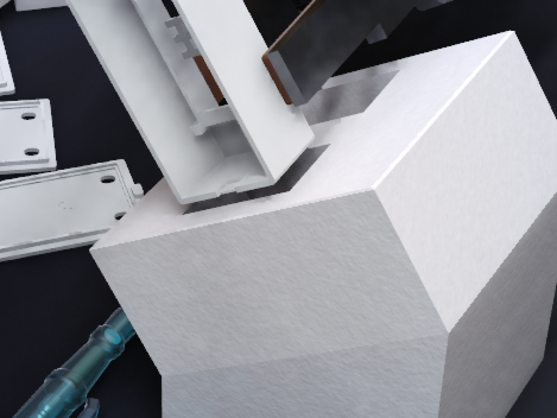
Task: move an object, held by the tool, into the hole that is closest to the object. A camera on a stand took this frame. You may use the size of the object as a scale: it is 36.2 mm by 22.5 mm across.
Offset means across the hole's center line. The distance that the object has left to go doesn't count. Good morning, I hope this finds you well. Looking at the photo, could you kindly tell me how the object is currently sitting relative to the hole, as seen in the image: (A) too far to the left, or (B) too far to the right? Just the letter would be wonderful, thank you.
A

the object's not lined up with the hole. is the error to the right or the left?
to the left

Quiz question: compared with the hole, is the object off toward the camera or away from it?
Toward it

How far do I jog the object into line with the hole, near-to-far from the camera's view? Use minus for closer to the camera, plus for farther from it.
+4.4 mm
